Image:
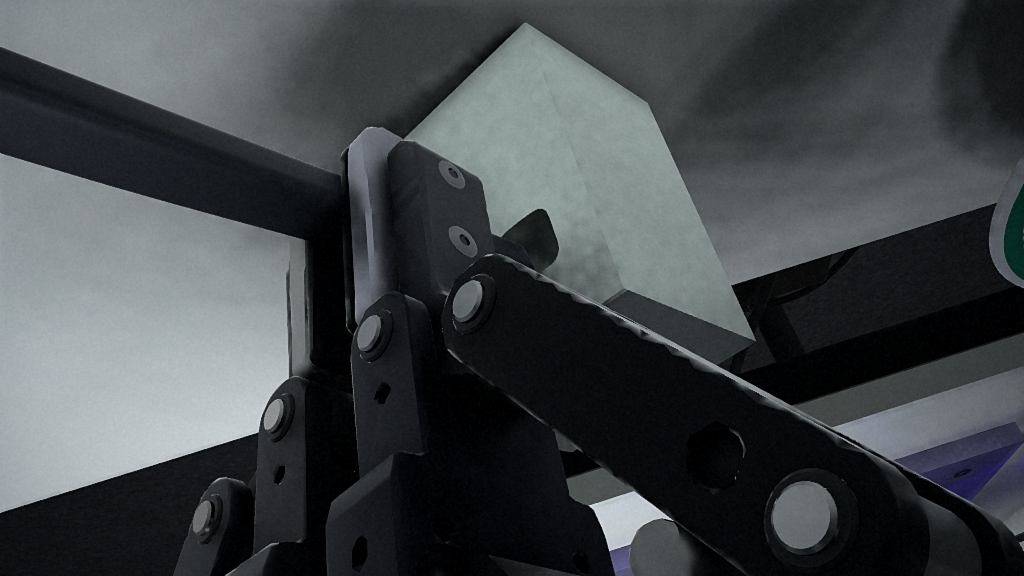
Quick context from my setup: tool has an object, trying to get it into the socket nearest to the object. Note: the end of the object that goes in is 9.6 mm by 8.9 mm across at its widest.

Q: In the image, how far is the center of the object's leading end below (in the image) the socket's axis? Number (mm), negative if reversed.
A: 5.1
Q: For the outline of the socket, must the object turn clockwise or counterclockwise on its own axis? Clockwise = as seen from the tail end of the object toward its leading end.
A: Clockwise
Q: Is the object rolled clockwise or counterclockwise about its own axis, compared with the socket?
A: Counterclockwise
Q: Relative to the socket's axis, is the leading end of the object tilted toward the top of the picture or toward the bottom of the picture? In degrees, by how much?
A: Up, 1.5°
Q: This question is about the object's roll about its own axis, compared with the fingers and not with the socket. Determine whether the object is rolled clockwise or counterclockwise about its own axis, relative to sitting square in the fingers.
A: Counterclockwise
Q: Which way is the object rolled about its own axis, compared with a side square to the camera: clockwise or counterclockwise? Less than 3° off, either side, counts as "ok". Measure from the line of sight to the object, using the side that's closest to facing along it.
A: Clockwise
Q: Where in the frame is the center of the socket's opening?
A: [527, 248]
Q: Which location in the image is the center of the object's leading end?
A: [515, 272]
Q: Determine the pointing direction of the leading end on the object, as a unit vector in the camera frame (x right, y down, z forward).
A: [0.69, 0.21, 0.69]
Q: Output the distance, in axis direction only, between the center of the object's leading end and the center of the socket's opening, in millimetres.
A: 1.2 mm
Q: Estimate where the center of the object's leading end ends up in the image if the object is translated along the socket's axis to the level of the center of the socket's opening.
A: [520, 273]
